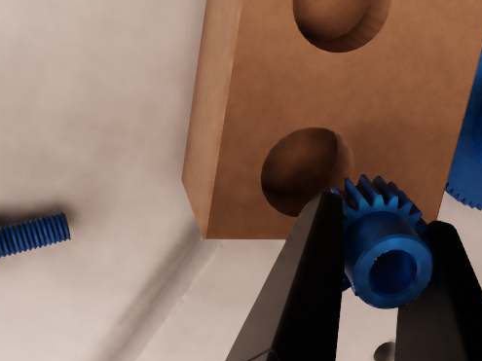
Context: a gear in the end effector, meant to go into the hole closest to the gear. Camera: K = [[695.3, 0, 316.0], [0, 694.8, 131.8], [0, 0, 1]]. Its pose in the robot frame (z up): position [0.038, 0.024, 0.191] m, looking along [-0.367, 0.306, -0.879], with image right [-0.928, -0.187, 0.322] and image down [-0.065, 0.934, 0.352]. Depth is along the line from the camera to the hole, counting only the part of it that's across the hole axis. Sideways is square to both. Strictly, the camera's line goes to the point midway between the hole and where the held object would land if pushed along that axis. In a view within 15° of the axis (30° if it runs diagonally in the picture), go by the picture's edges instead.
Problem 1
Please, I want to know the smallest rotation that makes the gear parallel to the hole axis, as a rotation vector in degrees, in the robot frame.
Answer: [-2, -5, 0]

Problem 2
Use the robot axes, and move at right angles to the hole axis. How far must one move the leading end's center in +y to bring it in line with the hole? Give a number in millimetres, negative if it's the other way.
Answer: 2.7

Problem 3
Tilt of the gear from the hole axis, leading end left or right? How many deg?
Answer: 2° right

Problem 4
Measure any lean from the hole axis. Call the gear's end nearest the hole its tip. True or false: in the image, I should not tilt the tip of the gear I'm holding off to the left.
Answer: False

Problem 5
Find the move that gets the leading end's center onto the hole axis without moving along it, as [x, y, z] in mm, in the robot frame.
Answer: [0.3, 2.7, 0.0]

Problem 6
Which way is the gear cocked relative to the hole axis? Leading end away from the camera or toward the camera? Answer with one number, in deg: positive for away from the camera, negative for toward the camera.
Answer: 5

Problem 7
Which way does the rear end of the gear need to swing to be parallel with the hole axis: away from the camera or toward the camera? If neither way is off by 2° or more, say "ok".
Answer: away

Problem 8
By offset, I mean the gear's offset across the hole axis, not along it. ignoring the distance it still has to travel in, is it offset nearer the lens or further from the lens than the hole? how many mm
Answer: nearer the lens, 1.6 mm

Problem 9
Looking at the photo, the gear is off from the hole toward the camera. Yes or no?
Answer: Yes

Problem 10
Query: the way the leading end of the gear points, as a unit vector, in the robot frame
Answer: [-0.09, 0.03, -1.00]

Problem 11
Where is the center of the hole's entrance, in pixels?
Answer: (308, 173)

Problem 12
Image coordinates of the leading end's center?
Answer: (360, 223)

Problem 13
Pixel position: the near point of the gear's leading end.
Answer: (331, 186)

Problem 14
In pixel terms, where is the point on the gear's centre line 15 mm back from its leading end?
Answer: (384, 258)

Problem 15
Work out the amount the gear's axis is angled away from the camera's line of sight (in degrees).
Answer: 31

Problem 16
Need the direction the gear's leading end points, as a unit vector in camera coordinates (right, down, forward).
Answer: [-0.24, -0.31, 0.92]

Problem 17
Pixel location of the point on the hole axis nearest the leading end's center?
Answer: (356, 235)

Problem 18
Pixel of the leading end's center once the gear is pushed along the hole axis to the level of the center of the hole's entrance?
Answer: (311, 163)

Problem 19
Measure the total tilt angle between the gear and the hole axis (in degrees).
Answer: 6
